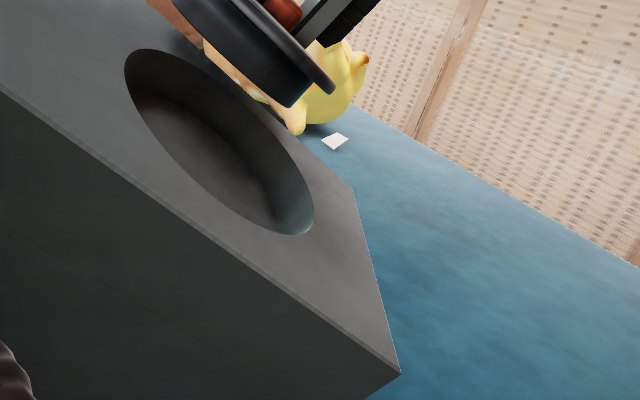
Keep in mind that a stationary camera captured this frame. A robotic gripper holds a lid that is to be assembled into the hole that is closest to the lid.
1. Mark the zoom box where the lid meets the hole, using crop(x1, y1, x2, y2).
crop(10, 0, 370, 360)
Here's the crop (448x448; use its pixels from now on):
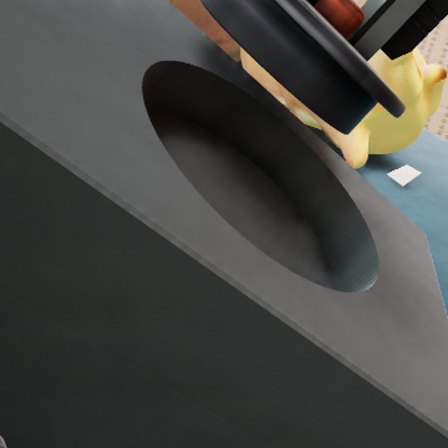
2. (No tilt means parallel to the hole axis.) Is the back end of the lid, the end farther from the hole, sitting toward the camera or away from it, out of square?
Away from it
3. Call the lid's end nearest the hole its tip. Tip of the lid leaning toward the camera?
Yes
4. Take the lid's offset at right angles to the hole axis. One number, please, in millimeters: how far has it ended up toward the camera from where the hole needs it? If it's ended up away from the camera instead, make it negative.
-31 mm
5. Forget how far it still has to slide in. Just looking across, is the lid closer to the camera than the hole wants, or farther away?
farther away
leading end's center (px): [278, 69]
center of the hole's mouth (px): [275, 173]
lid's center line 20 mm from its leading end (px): [330, 9]
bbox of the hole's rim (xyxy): [142, 60, 378, 292]
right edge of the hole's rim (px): [378, 270]
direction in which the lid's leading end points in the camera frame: [-0.69, 0.70, 0.18]
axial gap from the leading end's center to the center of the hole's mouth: 9 mm
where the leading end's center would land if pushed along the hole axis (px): [254, 95]
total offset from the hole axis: 35 mm
